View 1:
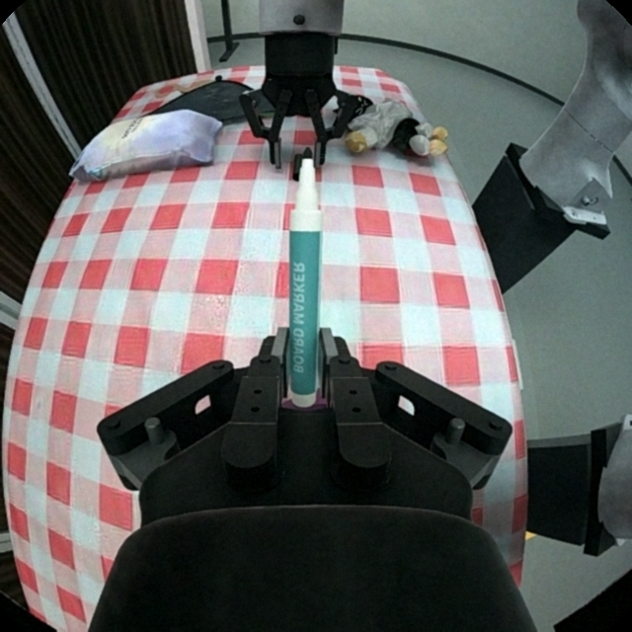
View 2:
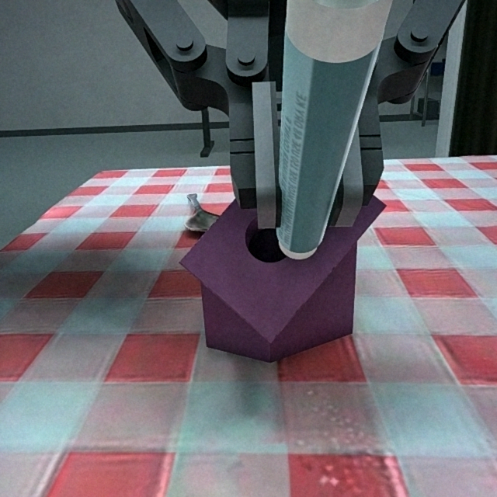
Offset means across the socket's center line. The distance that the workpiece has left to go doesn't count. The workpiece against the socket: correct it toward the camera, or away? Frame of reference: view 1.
toward the camera
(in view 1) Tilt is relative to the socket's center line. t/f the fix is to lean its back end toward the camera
false
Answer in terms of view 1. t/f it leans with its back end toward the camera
true
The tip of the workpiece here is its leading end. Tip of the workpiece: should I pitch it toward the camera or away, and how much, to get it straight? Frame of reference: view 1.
Toward, 13°
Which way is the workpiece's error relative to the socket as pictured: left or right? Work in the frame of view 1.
Left
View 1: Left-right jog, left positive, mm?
-10 mm
